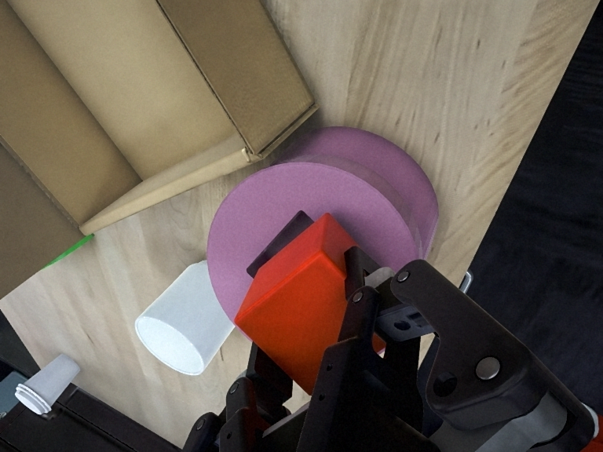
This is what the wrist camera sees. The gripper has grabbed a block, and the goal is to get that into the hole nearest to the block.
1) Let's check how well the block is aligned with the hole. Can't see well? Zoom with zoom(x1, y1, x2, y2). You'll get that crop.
zoom(170, 110, 490, 430)
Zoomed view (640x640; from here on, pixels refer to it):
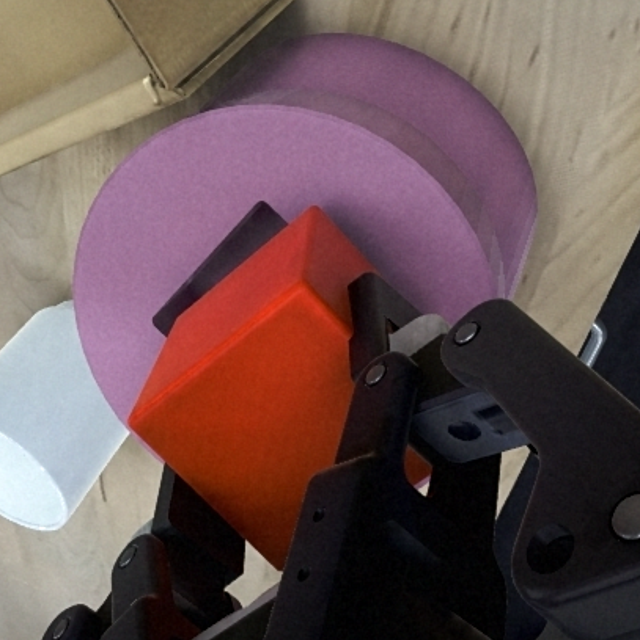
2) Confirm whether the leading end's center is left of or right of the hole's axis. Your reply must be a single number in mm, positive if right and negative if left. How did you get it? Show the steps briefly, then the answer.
Leading end at [306, 329], hole at [270, 326]
Gap along the axis ≈ 7.6 mm
Pushed straight in, it lands at [313, 318]
Its miss has a component of 43.4 px right
Scale that way ≈ 3.48 px/mm
Offset = 43.4 / 3.48 = 12.5 mm
=> 12.5
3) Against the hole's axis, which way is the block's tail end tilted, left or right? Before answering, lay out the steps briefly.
Leading end at [306, 329]
50 mm back along its center line: [292, 431]
If it were straight, that would be at [249, 421]
The difference has a component of 42.4 px right
At about 4.59 px/mm, that's 42.4 / 4.59 = 9.2 mm
Its tail end leans asin(9.2 / 50) = 11° that way, so its leading end points left
=> Right
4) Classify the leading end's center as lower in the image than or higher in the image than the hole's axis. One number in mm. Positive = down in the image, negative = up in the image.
-4.2
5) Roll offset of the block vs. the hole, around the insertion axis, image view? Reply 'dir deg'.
cw 7
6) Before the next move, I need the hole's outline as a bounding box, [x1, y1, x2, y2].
[149, 198, 404, 444]
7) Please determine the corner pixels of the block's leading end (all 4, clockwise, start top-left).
[174, 318], [315, 200], [443, 340], [299, 444]
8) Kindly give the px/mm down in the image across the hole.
3.3
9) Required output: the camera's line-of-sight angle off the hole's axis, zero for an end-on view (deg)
29
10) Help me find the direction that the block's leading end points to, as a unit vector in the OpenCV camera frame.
[0.11, -0.32, 0.94]
